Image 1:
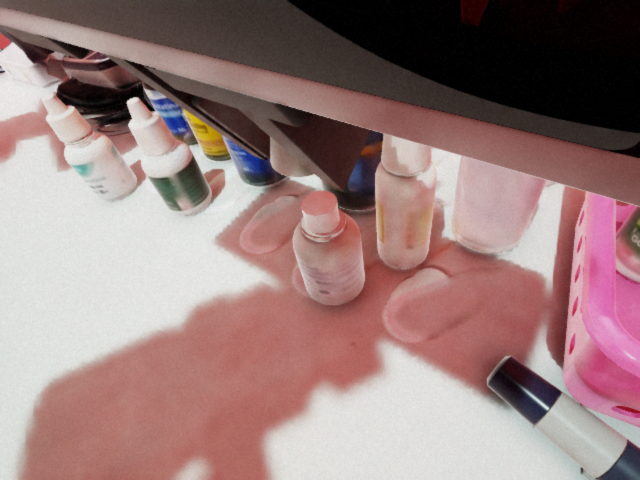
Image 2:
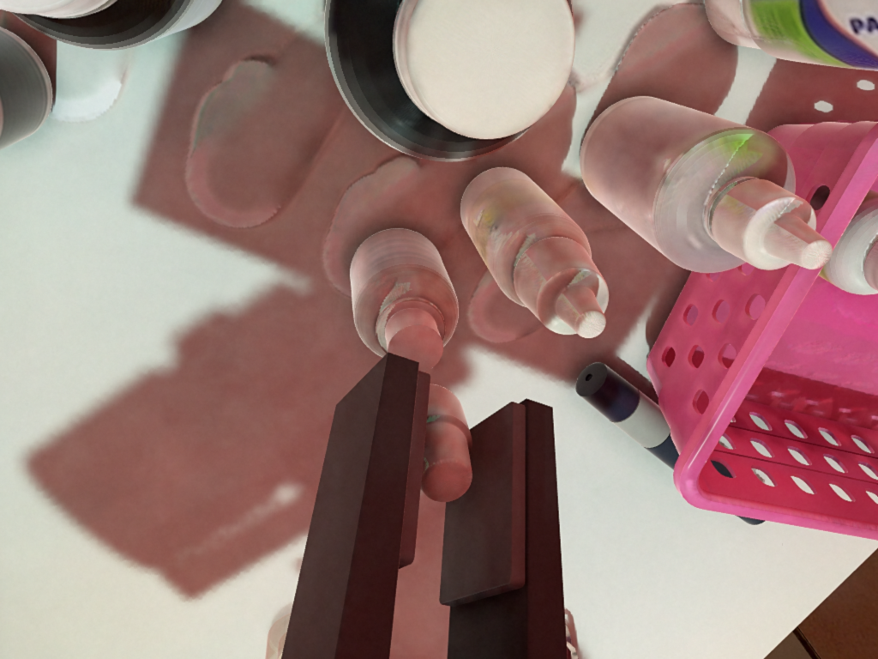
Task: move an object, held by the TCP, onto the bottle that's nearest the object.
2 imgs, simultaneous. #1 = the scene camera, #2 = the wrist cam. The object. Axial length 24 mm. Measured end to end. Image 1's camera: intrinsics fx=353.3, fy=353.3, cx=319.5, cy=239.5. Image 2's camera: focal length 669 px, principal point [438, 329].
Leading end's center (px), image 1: [300, 160]
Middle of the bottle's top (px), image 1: [318, 202]
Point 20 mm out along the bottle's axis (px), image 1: [309, 161]
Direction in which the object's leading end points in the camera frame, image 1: [0.04, 0.70, 0.71]
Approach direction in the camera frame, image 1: [0.15, 0.65, 0.75]
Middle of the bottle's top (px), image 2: [415, 350]
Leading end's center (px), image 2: [421, 421]
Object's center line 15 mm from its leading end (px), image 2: [436, 457]
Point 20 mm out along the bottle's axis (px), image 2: [425, 391]
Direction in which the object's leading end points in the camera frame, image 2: [-0.24, -0.37, 0.90]
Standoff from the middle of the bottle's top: 24.2 mm
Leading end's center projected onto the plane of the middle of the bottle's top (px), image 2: [409, 368]
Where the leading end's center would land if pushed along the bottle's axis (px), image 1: [312, 212]

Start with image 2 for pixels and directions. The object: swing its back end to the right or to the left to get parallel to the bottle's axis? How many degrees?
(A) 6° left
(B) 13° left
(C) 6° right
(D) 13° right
A

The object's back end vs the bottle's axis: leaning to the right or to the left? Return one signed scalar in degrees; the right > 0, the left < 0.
6

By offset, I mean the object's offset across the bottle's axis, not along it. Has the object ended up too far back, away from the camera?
Yes

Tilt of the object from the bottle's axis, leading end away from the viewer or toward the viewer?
Away

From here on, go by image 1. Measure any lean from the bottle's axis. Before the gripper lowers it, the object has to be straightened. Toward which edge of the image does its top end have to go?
Left

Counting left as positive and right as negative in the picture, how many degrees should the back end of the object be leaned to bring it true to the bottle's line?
7°

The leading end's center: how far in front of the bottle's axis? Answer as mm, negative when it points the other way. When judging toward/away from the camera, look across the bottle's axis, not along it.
4.5
